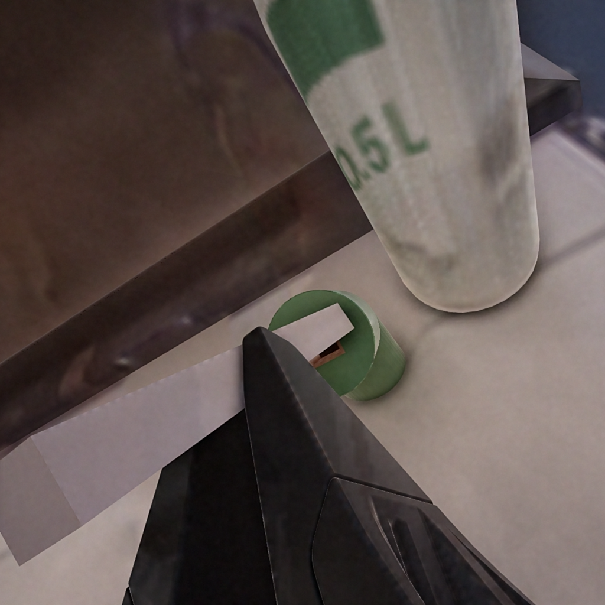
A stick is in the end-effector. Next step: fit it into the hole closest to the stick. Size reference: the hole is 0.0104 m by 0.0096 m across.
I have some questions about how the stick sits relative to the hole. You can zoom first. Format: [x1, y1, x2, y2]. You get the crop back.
[270, 240, 420, 390]
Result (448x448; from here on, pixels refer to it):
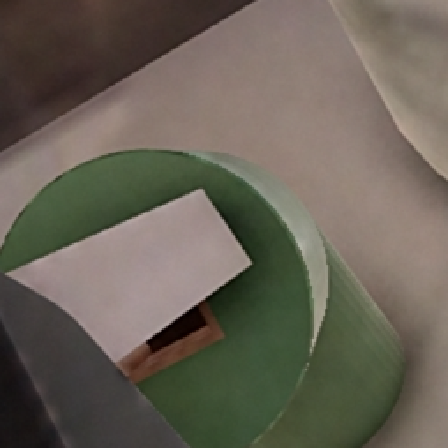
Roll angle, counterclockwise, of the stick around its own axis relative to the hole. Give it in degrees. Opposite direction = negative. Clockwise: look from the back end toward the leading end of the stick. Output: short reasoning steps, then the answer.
Across its leading end, its midline runs from [163, 215] to [213, 289]
Matched to the hole, that would run from [167, 212] to [209, 291]
So it's rolled about 6° counterclockwise
Answer: 6
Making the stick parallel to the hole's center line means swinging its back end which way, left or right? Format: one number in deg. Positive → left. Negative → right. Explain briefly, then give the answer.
Leading end at [188, 251]
30 mm back along its center line: [87, 310]
If it were straight, that would be at [137, 277]
The difference has a component of 50.9 px left
At about 12.27 px/mm, that's 50.9 / 12.27 = 4.1 mm
Its back end leans asin(4.1 / 30) = 8° that way, so its leading end points right
Answer: -8
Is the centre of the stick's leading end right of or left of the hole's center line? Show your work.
Leading end at [188, 251], hole at [146, 314]
Gap along the axis ≈ 2.8 mm
Pushed straight in, it lands at [192, 250]
Its miss has a component of 45.6 px right
Scale that way ≈ 9.56 px/mm
Offset = 45.6 / 9.56 = 4.8 mm
Answer: Right
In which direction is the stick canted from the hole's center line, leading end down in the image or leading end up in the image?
Up
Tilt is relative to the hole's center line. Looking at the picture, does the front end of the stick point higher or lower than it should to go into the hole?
higher
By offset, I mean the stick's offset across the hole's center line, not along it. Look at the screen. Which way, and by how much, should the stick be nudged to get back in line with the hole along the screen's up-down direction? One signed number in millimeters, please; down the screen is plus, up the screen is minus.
+6.8 mm
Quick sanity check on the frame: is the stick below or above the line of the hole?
Above
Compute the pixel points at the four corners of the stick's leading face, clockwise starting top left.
[126, 240], [201, 188], [252, 263], [175, 314]
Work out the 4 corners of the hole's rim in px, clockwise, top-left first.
[81, 296], [167, 250], [212, 333], [125, 378]
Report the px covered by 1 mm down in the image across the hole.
9.6
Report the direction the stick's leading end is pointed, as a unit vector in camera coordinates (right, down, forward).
[0.33, -0.11, 0.94]
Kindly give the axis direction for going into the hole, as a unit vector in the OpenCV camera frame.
[0.20, -0.02, 0.98]
